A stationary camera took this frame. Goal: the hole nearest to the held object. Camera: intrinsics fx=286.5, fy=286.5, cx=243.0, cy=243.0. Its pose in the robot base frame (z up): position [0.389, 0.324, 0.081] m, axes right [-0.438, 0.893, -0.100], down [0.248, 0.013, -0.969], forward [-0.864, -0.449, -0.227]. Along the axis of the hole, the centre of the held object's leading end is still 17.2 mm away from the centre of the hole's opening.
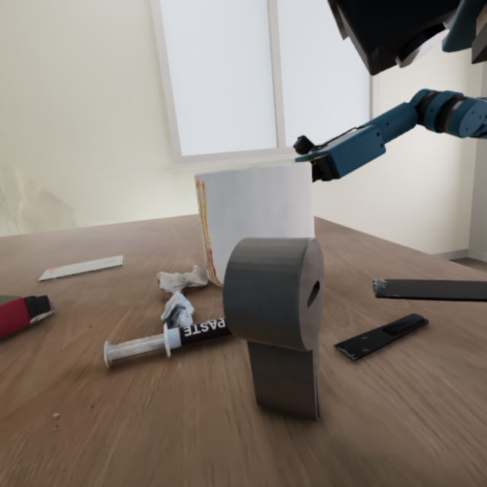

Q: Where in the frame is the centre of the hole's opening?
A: (313, 293)
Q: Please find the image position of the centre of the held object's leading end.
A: (370, 287)
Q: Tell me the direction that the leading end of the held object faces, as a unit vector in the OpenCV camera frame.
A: [-0.88, 0.05, 0.46]
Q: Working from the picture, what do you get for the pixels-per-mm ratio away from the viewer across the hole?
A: 0.7
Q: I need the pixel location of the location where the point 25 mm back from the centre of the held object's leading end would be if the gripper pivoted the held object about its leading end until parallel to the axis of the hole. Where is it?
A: (465, 294)
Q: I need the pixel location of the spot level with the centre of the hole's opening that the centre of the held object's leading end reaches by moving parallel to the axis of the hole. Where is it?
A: (318, 283)
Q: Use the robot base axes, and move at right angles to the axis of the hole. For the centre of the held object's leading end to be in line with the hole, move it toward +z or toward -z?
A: -z
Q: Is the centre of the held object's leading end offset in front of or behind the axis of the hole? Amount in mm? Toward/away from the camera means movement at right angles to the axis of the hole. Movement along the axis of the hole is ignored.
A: behind, 6 mm
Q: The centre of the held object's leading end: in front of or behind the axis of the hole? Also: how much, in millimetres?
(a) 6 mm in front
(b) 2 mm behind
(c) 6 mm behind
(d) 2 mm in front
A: c
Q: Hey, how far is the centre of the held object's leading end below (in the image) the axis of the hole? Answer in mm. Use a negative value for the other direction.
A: -3
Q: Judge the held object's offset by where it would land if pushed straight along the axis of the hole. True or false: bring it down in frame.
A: True
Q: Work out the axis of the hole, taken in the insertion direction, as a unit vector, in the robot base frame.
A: [0.00, -1.00, 0.00]
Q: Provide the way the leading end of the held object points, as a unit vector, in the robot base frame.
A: [0.00, -1.00, -0.06]
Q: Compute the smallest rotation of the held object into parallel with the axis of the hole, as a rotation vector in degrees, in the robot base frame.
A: [-4, 0, 0]
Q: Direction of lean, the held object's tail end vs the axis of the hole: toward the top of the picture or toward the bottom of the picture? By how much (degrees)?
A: up, 3 degrees
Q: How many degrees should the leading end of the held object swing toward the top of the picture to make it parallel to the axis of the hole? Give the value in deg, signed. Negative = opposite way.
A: 3
